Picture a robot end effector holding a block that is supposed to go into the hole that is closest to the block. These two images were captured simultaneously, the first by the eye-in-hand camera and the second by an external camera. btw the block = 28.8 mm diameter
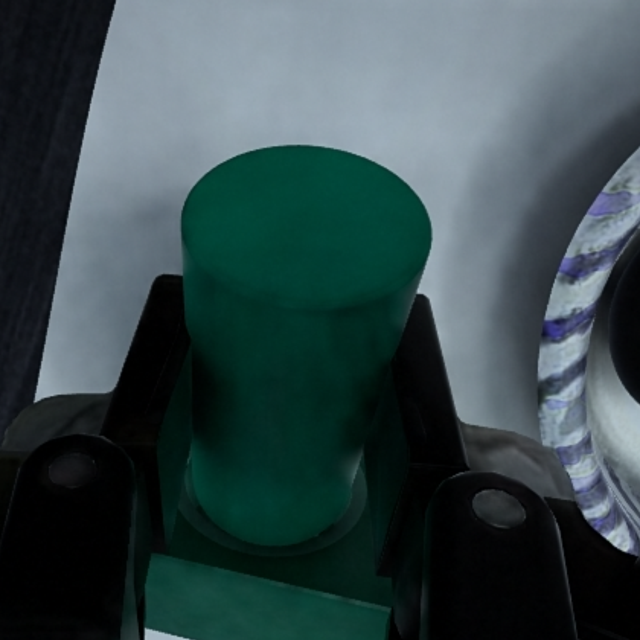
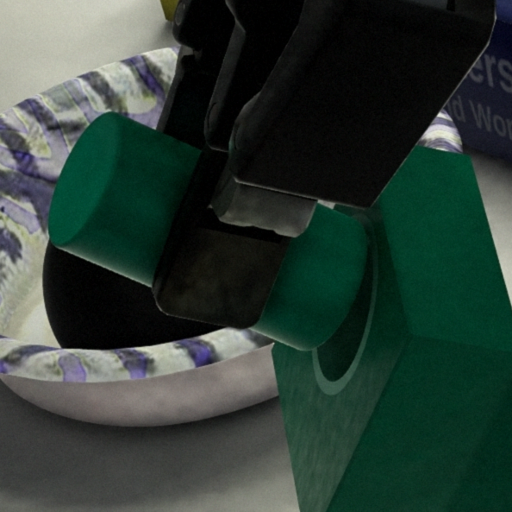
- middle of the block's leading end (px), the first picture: (270, 475)
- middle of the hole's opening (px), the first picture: (268, 478)
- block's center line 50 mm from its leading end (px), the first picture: (299, 268)
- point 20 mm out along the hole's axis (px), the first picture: (277, 397)
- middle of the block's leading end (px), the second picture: (329, 285)
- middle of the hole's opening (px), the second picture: (344, 304)
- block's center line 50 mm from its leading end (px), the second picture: (117, 193)
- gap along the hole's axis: 4.3 mm
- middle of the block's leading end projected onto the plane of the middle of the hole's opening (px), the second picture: (349, 289)
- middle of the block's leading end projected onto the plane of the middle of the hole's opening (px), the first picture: (268, 491)
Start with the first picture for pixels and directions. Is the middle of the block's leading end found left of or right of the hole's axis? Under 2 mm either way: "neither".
neither
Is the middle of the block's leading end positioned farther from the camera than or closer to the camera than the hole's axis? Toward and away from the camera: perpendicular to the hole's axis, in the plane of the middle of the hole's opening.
closer
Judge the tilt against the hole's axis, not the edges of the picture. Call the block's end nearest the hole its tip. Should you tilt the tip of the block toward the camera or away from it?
toward
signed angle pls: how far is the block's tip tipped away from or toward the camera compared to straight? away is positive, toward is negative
+14°
